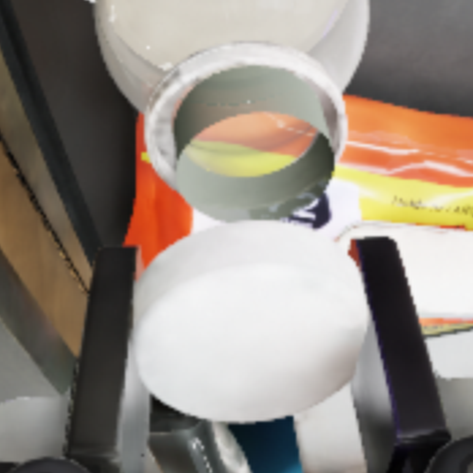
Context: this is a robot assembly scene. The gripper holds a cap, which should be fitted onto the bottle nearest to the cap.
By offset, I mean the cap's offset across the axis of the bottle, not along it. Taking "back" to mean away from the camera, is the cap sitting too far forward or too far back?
too far back
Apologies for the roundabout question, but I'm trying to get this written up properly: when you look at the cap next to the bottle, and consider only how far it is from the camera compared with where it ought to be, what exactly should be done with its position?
Move it closer to the camera
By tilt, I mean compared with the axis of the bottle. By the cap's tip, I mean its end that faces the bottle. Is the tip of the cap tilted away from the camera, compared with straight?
Yes
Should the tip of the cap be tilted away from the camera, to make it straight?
No
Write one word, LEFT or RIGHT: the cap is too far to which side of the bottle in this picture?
LEFT
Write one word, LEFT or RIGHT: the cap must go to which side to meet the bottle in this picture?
RIGHT
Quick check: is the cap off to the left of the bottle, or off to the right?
It's off to the left.
